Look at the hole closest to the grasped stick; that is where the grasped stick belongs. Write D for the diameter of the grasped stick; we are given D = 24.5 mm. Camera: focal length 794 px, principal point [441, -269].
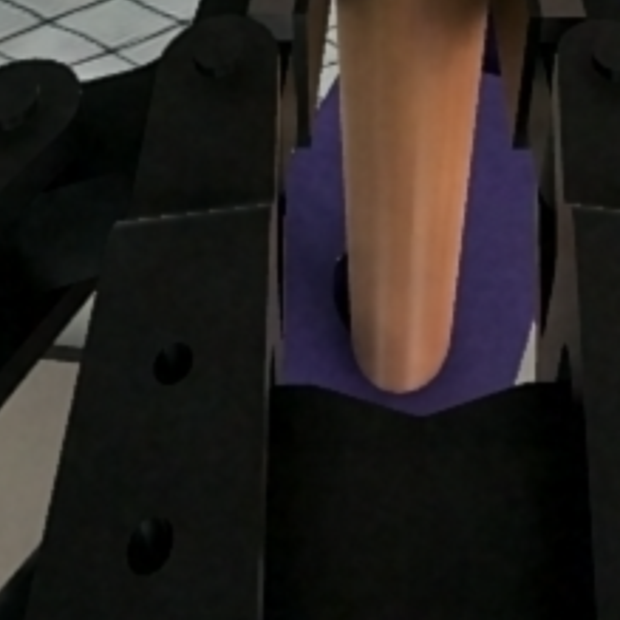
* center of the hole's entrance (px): [387, 281]
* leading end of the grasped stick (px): [401, 333]
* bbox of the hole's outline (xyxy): [332, 219, 441, 350]
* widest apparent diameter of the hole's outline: 131 px
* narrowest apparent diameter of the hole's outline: 108 px
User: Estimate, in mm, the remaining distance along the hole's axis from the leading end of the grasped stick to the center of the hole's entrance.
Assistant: Hard to tell from nearly end-on: probably 0 to 12 mm. A side view would help.
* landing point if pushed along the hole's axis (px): [399, 335]
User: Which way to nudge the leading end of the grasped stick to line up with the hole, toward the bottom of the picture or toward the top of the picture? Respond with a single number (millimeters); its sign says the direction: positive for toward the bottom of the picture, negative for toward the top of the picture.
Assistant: -11.3
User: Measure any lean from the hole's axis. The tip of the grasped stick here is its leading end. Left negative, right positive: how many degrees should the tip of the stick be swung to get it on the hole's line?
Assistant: -8.8°
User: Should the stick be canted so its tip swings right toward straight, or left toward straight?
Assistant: Left
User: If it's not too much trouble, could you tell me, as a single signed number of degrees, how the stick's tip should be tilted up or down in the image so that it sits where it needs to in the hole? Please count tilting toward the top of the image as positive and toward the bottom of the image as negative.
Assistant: +11.7°
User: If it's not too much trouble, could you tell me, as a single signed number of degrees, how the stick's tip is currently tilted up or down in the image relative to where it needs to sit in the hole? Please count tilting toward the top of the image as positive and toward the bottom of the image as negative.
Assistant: -11.7°
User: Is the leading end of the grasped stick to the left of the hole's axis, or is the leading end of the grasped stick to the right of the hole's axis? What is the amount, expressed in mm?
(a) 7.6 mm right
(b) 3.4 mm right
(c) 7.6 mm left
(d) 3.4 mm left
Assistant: b
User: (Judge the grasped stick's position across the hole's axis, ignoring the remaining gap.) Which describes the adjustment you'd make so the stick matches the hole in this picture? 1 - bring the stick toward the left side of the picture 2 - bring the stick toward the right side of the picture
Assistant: 1
